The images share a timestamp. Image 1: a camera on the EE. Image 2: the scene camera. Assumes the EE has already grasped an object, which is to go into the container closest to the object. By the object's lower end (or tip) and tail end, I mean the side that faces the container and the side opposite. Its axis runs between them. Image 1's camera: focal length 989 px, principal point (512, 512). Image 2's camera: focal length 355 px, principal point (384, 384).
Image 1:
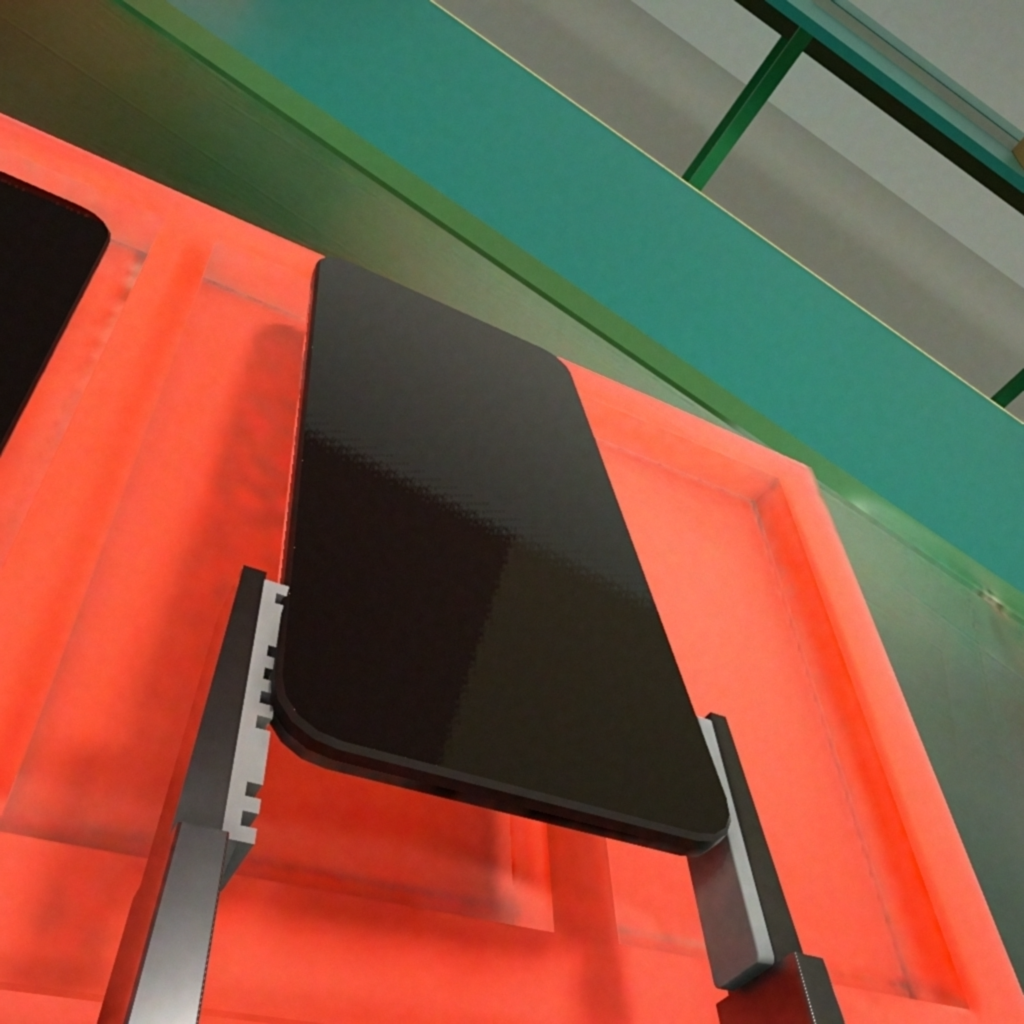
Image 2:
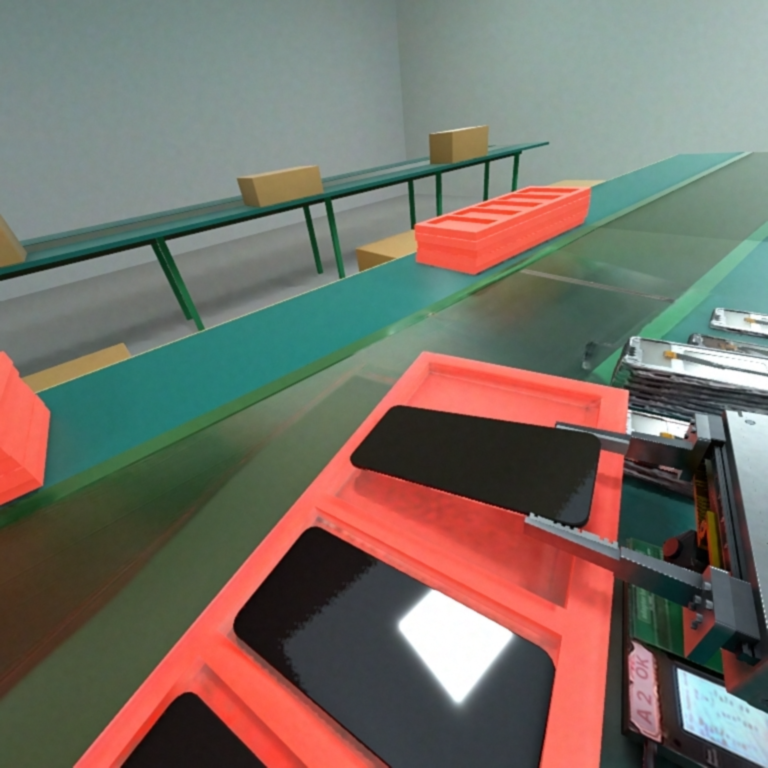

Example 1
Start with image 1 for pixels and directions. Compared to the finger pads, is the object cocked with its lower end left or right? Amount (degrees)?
0°
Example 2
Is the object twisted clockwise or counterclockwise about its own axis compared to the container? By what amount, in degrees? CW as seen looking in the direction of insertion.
0°
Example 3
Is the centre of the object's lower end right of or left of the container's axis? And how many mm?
right, 18.2 mm
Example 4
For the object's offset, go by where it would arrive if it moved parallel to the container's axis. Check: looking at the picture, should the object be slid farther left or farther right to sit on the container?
Farther left
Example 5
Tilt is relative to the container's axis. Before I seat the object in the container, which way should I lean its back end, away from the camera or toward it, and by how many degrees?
Toward the camera, by 8 degrees.
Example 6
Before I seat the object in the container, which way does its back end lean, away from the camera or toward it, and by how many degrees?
Away from the camera, by 8 degrees.
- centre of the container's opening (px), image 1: (347, 515)
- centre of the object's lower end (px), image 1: (463, 494)
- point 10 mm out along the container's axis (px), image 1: (366, 485)
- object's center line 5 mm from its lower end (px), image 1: (474, 476)
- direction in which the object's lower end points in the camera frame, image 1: [-0.47, 0.75, 0.46]
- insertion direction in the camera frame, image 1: [-0.50, 0.64, 0.58]
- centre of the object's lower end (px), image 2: (464, 455)
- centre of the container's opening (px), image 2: (450, 489)
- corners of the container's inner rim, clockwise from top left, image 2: (384, 419), (589, 486), (565, 610), (322, 492)
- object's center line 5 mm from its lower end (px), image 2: (463, 450)
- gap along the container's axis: 20.0 mm
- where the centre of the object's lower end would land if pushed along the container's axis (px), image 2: (463, 473)
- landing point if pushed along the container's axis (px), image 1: (421, 552)
